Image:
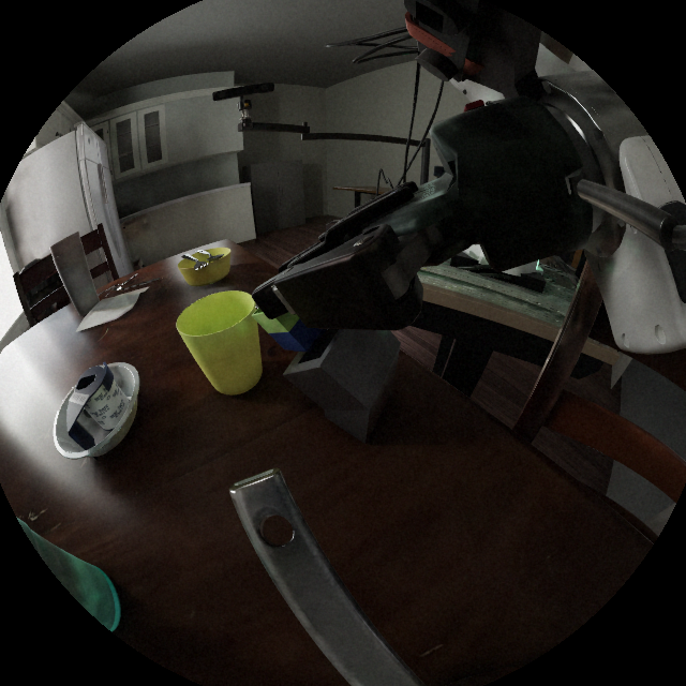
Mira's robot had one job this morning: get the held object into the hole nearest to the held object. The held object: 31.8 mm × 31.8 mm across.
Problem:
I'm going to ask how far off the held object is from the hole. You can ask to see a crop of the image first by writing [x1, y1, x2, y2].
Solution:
[250, 270, 370, 390]
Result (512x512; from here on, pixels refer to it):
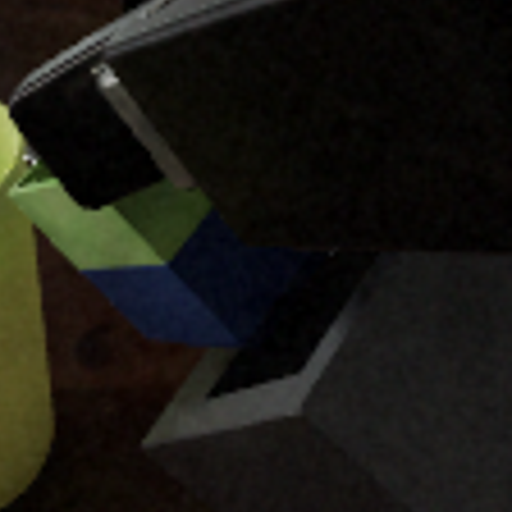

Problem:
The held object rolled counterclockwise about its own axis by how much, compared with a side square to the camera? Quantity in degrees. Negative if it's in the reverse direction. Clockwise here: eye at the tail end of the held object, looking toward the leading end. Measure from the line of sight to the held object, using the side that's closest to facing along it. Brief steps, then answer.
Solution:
Across its leading end, its midline runs from (217, 348) to (297, 238)
Square to the camera, that would run from (204, 342) to (313, 242)
So it's rolled about 25° counterclockwise
Answer: 25

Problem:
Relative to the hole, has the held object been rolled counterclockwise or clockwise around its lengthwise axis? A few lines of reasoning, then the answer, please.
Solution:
Across its leading end, its midline runs from (217, 348) to (297, 238)
Matched to the hole, that would run from (221, 348) to (293, 239)
So it's rolled about 5° clockwise
Answer: Clockwise

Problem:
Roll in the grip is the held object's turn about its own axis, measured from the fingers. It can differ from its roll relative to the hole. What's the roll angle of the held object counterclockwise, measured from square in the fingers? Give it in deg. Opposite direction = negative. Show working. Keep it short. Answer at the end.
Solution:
Across its leading end, its midline runs from (217, 348) to (297, 238)
Square in the fingers, that would run from (234, 346) to (281, 242)
So it's rolled about 19° clockwise
Answer: -19

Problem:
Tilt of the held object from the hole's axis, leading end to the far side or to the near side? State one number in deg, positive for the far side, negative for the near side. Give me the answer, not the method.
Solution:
11

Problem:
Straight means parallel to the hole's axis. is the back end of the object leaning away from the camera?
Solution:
no
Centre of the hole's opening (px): (297, 315)
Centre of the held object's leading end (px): (258, 292)
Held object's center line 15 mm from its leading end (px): (206, 234)
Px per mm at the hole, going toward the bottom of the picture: 5.8
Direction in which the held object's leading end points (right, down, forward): [0.55, 0.66, 0.51]
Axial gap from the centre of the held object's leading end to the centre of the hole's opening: 4.7 mm
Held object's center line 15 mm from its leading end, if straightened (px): (199, 235)
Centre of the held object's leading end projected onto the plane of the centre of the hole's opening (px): (277, 309)
